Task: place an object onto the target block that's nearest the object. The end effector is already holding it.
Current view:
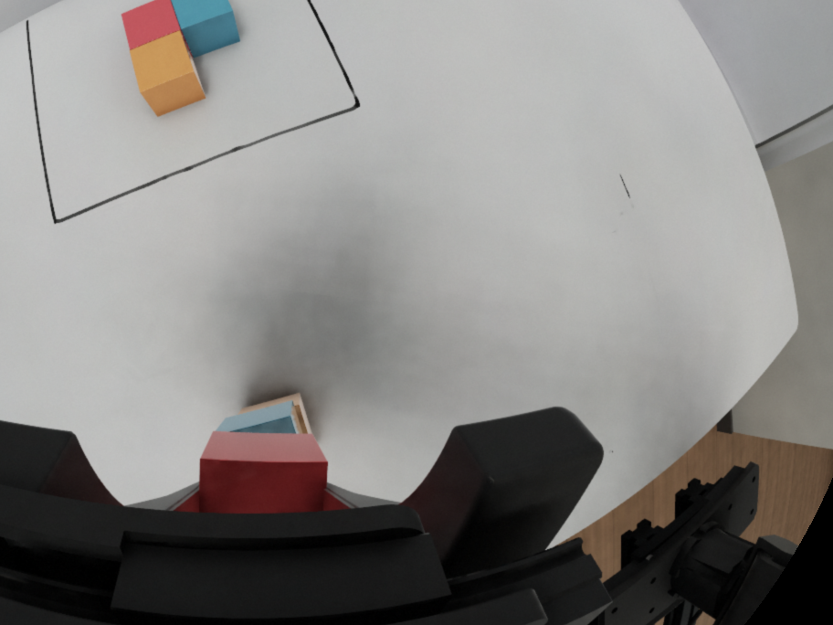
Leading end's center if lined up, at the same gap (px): (254, 490)

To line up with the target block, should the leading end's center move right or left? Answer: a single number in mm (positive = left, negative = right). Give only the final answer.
1.4

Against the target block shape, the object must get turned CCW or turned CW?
CCW

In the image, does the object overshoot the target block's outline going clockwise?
Yes.
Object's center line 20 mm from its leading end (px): (261, 496)

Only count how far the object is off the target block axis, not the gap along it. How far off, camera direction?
6.0 mm too close to the camera.

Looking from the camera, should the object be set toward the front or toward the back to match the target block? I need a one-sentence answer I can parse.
It should be set toward the back.
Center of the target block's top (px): (262, 463)

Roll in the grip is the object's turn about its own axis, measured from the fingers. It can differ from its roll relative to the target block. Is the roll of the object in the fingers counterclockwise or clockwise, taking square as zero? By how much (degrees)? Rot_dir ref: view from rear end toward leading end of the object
2° clockwise
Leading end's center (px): (261, 478)
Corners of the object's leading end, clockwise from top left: (212, 430), (312, 433), (307, 521), (211, 518)

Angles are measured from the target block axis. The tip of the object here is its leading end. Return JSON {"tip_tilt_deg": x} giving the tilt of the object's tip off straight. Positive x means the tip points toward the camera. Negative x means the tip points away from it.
{"tip_tilt_deg": -3}
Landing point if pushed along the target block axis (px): (267, 453)
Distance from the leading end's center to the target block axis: 6.1 mm
